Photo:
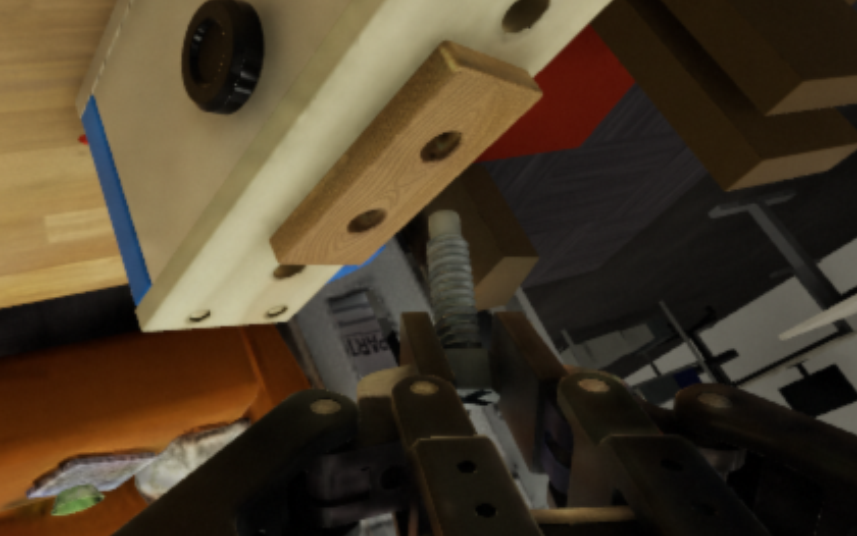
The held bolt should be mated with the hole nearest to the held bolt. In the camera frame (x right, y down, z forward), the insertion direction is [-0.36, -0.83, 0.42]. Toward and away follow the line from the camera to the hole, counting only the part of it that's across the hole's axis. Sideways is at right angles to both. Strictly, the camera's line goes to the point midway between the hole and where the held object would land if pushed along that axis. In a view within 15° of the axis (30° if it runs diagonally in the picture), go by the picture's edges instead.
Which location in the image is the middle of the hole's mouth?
[441, 147]
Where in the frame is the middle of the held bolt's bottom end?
[443, 217]
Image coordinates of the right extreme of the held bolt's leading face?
[458, 213]
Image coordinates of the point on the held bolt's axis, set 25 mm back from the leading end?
[453, 298]
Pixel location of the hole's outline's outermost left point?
[421, 159]
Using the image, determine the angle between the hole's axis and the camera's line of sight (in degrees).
61
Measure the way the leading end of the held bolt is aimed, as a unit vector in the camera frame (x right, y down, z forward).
[0.00, -0.88, 0.47]
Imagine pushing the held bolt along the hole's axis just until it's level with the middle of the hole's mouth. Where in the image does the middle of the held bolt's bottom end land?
[410, 157]
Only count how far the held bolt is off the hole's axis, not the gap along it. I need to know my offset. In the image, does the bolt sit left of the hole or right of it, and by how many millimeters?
Left of it, 9 mm
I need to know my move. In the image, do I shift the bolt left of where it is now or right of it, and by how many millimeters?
Right of it, 9 mm
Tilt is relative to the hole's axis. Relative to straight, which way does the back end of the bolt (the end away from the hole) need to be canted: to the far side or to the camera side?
Far side
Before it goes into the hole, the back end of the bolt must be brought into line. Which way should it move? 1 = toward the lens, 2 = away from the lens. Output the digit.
2
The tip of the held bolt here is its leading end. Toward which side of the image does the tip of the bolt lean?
Right
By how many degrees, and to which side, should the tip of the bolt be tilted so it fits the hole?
18° to the left
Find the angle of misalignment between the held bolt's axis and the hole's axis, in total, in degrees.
21
